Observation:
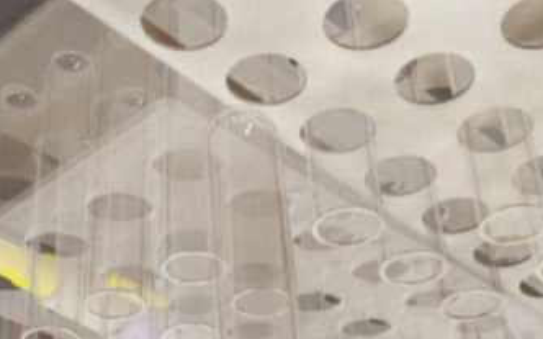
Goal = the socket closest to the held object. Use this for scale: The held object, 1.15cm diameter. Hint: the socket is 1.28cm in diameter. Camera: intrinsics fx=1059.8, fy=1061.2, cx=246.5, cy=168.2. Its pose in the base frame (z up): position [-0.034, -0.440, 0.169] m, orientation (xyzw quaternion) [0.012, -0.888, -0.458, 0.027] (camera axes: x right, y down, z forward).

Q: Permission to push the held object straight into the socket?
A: Not yet. Swing the held object's back end 2° left, pivoting on its leading end. Shift the held object 4.6 mm right and 3.2 mm away from the camera. Then slide it straight in.
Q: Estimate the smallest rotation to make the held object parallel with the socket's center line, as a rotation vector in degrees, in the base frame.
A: [0, 2, 0]
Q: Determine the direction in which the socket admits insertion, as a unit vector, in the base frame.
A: [0.00, 0.00, -1.00]
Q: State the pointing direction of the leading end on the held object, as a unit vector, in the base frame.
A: [0.04, 0.00, -1.00]
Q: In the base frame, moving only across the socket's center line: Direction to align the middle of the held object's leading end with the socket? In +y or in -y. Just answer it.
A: +y
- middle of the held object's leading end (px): [237, 113]
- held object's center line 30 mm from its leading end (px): [253, 290]
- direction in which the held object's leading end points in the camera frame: [-0.08, -0.81, 0.58]
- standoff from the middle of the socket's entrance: 8.9 mm
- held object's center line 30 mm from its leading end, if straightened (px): [245, 290]
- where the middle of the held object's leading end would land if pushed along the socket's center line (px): [235, 68]
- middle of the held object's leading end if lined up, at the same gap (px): [269, 125]
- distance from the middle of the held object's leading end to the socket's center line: 5.6 mm
